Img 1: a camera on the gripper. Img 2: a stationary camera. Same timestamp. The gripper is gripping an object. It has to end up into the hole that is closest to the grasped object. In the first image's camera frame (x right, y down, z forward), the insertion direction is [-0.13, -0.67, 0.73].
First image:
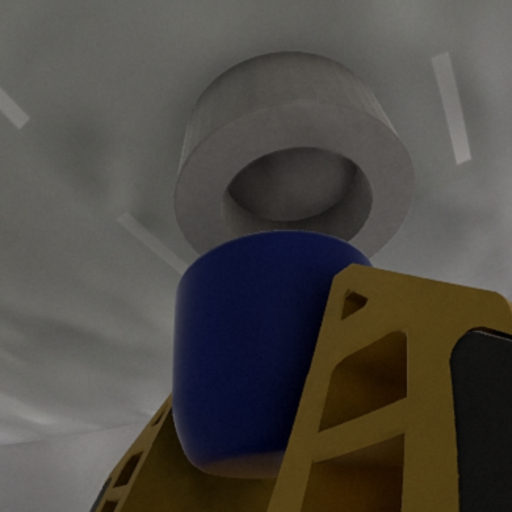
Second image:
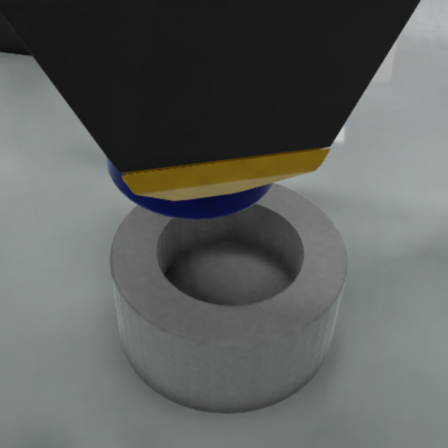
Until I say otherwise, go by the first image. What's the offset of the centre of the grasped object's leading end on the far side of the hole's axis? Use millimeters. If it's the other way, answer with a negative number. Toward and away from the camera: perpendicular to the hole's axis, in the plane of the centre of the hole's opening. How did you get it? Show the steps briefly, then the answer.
The first image: leading end at [276, 291], hole at [297, 211]
The second image: leading end at [193, 166], hole at [231, 248]
Let g be the gap along the axis, d the offset away from the first image's camera, and s the offset to the right in the first image
s ≈ -8.1 mm
In the first image it looks 16.6 mm out along the axis: 0.68 g + 0.73 d + 0.04 s = 16.6
In the second image it looks 21.1 mm out along the axis: 0.7 g - 0.37 d + 0.61 s = 21.1
Solving: g = 33.1 mm, d = -7.7 mm
So: -7.7
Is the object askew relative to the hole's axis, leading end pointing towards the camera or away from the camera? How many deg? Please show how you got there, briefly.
If it were straight, the object would be seen about 54° from end-on
It's seen about 57° from end-on
Its tail end leans 57 - 54 = 3° away from the camera, so its leading end points towards the camera
So: towards, 3 degrees
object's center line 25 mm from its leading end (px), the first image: [290, 399]
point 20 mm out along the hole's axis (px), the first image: [307, 263]
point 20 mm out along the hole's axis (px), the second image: [233, 198]
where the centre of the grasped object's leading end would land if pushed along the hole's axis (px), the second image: [194, 253]
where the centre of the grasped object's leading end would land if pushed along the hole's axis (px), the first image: [266, 194]
